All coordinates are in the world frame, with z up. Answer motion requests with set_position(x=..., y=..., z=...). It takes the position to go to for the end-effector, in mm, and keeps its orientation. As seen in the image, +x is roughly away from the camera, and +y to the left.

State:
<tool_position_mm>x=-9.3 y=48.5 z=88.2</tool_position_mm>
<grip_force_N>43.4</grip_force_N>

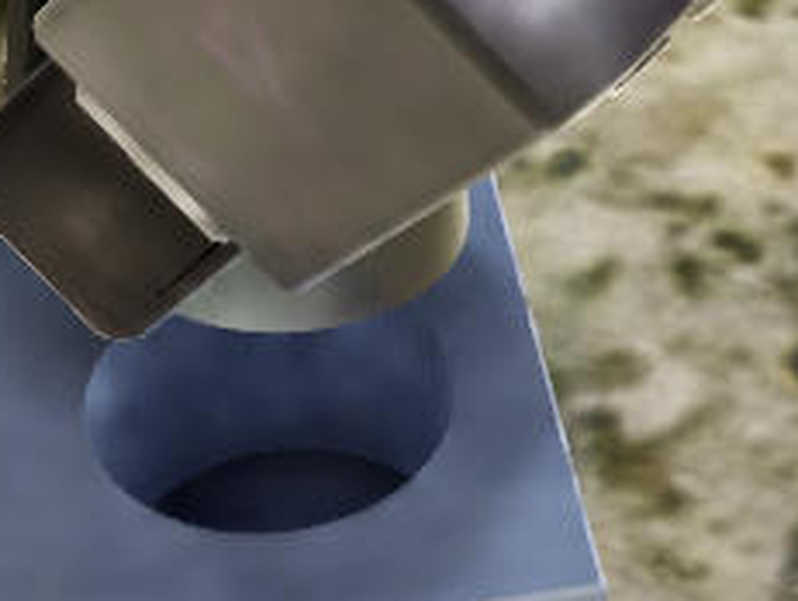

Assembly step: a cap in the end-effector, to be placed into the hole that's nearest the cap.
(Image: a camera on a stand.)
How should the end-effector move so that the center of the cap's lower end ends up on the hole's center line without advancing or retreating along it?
set_position(x=-22.3, y=50.1, z=88.2)

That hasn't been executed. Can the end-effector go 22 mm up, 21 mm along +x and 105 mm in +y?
set_position(x=11.7, y=153.5, z=110.2)
